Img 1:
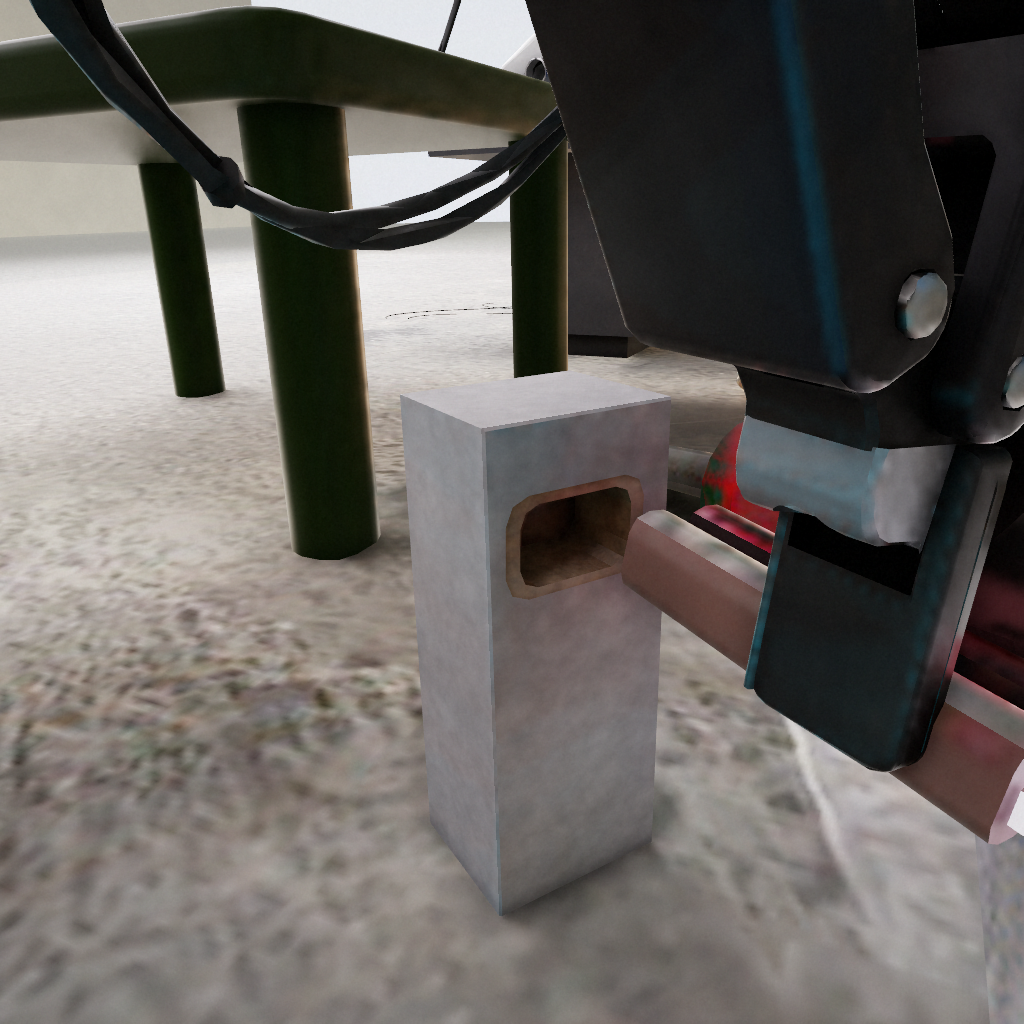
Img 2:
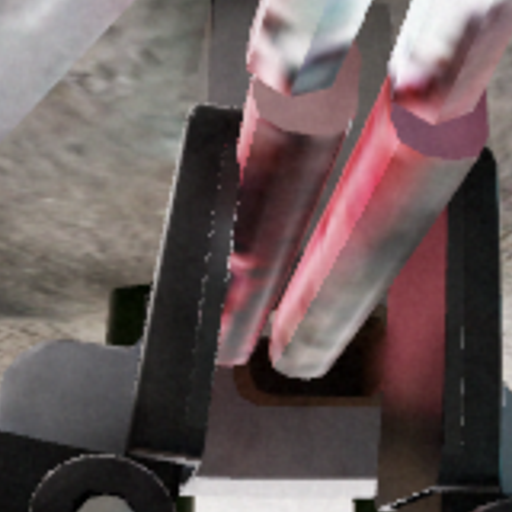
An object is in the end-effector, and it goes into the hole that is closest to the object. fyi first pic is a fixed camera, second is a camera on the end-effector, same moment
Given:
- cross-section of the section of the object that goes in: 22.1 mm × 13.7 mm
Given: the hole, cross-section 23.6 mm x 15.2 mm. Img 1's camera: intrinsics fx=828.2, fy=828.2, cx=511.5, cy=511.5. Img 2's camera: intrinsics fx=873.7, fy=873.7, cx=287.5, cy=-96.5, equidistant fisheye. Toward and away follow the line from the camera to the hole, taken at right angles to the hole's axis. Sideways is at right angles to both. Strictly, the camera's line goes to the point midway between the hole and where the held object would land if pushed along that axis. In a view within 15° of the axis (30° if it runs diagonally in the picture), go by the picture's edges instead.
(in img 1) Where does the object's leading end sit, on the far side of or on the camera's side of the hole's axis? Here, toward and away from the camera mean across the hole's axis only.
far side
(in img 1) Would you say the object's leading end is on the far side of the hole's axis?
yes
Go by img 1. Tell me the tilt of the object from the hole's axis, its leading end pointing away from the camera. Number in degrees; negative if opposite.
-2.2
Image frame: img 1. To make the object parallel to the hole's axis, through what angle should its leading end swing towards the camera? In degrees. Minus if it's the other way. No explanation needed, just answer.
-2.2
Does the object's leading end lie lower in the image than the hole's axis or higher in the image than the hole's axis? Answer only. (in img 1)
higher
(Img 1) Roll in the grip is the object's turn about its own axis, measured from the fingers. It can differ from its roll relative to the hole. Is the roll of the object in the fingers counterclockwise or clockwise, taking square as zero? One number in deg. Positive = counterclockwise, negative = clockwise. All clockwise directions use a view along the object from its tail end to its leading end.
-0.3
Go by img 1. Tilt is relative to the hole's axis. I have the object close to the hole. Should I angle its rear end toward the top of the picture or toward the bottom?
Top
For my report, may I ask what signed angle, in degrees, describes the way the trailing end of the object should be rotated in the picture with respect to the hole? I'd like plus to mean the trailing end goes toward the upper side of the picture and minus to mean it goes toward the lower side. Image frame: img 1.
+4.5°
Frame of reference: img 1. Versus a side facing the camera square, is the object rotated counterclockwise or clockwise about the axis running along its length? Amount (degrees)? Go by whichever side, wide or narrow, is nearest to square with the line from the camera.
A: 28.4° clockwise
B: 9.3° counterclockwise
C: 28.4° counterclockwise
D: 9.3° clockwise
C
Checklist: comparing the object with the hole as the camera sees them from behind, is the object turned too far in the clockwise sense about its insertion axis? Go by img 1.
Yes
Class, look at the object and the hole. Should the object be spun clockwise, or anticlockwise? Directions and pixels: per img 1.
anticlockwise
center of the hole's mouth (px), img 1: (577, 536)
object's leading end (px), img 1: (674, 544)
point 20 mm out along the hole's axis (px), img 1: (652, 576)
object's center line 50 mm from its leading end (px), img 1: (945, 708)
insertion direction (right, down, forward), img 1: [-0.51, -0.29, 0.81]
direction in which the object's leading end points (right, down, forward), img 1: [-0.51, -0.37, 0.78]
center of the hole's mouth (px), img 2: (321, 353)
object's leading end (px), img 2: (264, 331)
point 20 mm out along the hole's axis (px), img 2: (349, 319)
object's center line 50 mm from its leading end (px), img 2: (343, 161)
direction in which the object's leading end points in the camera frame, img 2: [-0.19, 0.75, 0.64]
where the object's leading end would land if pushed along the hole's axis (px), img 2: (253, 351)
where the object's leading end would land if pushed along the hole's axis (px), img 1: (628, 523)
